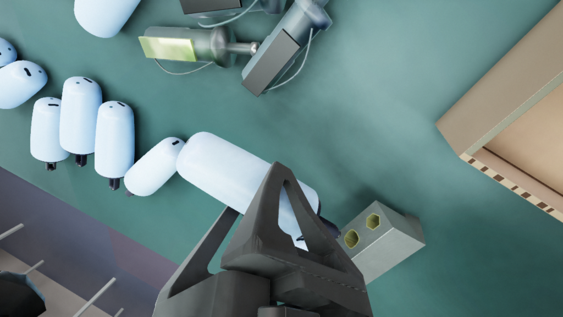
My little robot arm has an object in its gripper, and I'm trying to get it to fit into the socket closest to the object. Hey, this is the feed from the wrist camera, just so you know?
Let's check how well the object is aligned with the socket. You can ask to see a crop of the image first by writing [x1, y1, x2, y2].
[280, 200, 380, 300]
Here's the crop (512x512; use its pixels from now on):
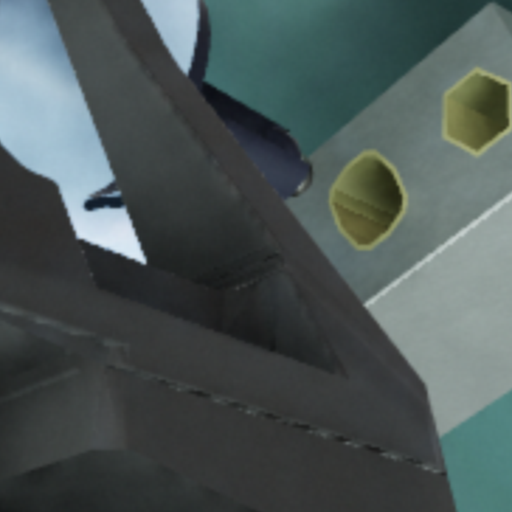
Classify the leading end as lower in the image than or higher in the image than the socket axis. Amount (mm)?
1 mm lower
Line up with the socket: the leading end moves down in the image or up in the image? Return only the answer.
Up
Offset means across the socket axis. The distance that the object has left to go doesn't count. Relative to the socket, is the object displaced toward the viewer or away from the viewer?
Away from the viewer
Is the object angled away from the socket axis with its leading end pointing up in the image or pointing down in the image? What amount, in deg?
4 deg down
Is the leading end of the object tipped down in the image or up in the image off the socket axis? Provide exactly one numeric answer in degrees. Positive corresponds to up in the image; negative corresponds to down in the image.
-4
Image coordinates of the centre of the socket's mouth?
(366,199)
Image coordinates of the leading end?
(305,181)
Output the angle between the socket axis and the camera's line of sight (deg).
43
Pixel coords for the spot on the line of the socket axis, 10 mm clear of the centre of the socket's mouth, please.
(324,180)
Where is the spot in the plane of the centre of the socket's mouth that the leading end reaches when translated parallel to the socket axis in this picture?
(354,203)
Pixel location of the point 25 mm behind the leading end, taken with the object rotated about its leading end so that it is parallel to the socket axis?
(189,129)
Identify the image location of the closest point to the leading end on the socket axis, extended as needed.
(317,176)
